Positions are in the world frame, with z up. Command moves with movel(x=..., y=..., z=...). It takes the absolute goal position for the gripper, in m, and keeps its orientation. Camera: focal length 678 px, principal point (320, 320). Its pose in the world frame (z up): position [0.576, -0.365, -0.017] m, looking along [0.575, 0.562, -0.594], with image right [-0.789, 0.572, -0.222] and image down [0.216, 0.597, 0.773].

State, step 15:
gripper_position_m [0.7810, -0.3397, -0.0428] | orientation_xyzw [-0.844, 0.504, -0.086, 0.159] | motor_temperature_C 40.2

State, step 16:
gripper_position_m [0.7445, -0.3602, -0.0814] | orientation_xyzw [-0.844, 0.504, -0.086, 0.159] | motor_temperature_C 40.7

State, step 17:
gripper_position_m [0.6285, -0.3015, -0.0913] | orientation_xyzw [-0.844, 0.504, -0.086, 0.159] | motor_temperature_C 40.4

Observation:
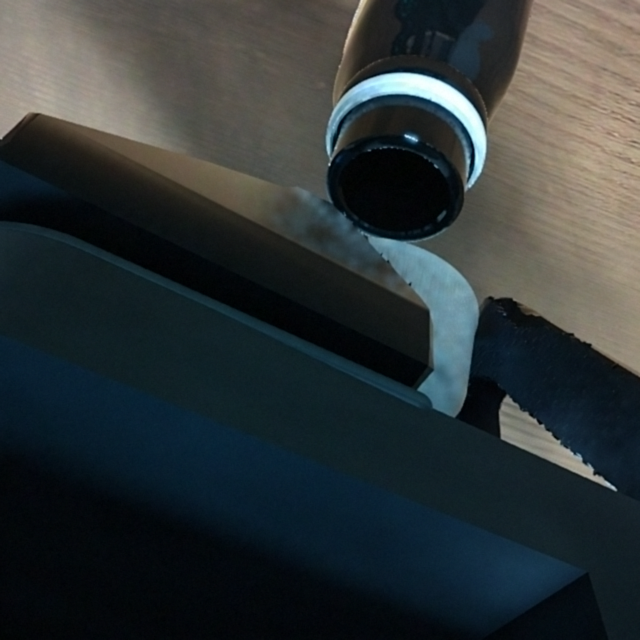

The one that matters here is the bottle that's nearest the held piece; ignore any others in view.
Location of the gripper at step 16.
[0.7445, -0.3602, -0.0814]
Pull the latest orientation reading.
[-0.844, 0.504, -0.086, 0.159]
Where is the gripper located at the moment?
[0.6285, -0.3015, -0.0913]
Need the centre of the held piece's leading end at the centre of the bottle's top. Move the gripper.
movel(x=0.6289, y=-0.3043, z=-0.1145)
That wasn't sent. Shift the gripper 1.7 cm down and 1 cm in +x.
movel(x=0.6385, y=-0.3015, z=-0.1083)
